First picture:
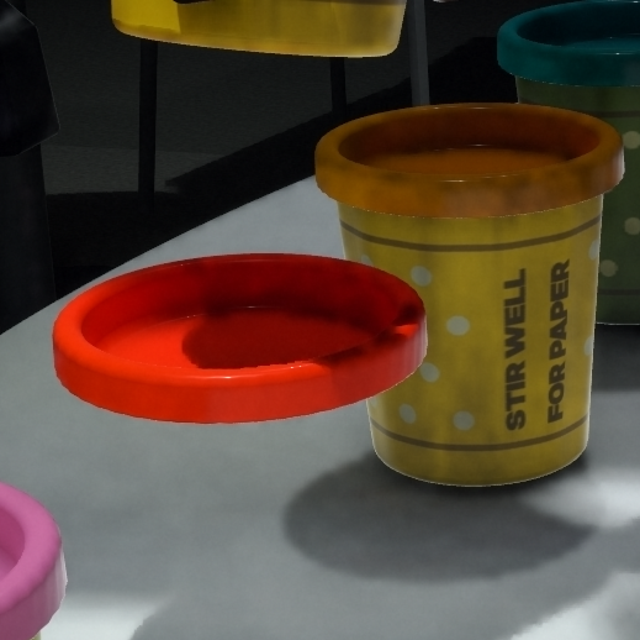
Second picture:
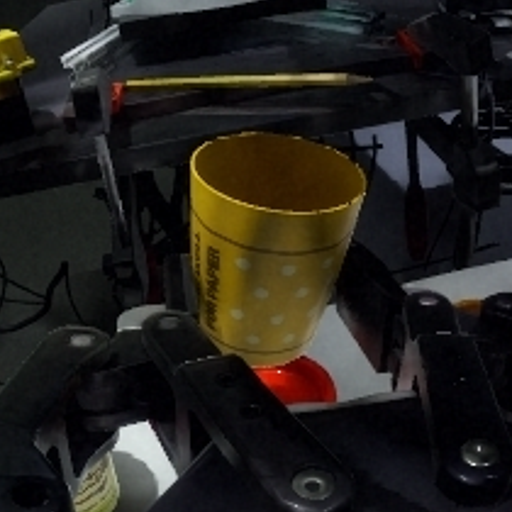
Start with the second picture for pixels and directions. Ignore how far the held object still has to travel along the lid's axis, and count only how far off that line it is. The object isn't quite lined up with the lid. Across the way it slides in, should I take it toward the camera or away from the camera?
away
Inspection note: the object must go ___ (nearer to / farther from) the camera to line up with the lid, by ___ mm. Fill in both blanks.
Farther from, 6.0 mm
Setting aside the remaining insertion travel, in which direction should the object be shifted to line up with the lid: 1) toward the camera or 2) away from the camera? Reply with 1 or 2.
2
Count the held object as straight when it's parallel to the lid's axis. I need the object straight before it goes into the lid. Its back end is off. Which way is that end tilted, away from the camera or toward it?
Toward the camera.
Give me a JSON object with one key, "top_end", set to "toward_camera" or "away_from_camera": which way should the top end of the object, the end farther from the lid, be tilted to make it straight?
{"top_end": "away_from_camera"}
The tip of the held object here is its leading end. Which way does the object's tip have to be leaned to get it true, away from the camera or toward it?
Toward
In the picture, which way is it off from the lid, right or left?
left
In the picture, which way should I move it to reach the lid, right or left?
right
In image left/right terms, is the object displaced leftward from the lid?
Yes
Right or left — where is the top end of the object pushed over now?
It is pushed over to the right.
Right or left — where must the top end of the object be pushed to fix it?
It must be pushed to the left.
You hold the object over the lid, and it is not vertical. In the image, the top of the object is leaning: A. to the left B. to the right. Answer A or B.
B
